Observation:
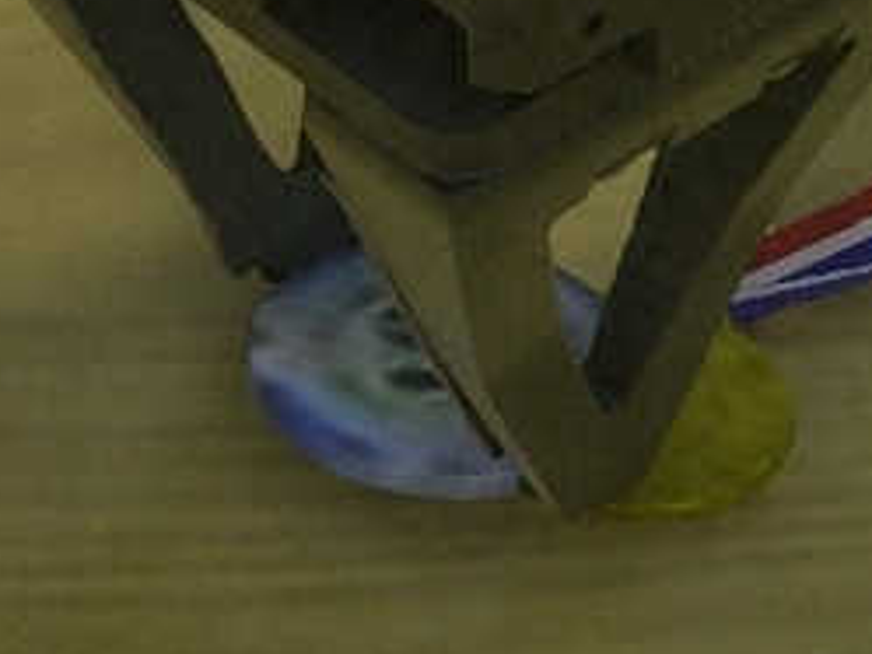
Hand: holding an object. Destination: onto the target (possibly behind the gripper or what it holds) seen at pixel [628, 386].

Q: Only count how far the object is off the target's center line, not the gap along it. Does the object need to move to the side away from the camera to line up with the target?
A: Yes

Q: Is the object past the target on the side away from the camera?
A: No

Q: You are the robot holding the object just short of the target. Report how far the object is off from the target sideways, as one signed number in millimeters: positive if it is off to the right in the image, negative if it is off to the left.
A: -19 mm

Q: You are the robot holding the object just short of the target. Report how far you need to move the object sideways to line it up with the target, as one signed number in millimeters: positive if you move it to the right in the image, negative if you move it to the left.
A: +19 mm
